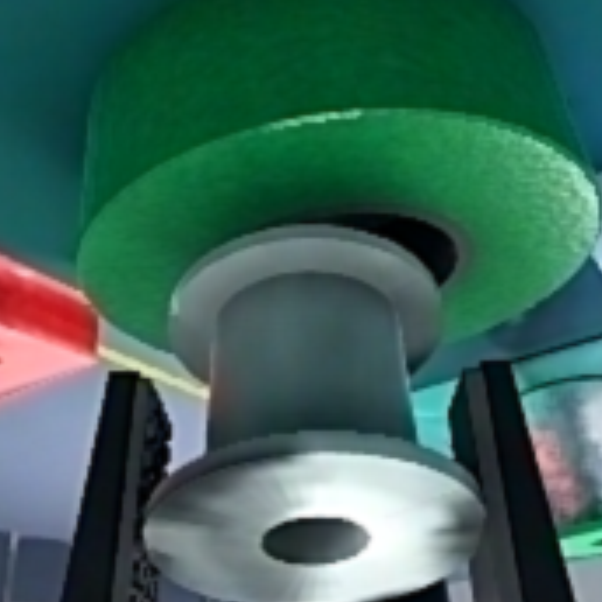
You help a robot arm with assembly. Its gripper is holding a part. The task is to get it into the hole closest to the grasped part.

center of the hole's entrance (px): (343, 274)
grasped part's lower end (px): (306, 319)
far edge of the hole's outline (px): (347, 320)
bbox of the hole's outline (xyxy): [228, 212, 458, 322]
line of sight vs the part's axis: 53°
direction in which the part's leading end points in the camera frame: [-0.04, -0.63, 0.77]
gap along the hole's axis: 0.0197 m
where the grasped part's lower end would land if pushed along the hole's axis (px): (296, 227)

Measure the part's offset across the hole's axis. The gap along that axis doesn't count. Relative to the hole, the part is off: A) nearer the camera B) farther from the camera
A

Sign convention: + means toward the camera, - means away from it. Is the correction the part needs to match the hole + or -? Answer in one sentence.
The correction is -.

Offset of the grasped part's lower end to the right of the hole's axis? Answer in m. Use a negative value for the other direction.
-0.0086

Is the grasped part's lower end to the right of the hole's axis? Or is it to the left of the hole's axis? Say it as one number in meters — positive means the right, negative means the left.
-0.0086

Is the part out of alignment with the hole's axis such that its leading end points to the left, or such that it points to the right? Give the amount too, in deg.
2° right

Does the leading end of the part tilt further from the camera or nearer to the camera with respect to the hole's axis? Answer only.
further

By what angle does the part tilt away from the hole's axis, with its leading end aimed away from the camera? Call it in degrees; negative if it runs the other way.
14
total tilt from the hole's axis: 14°
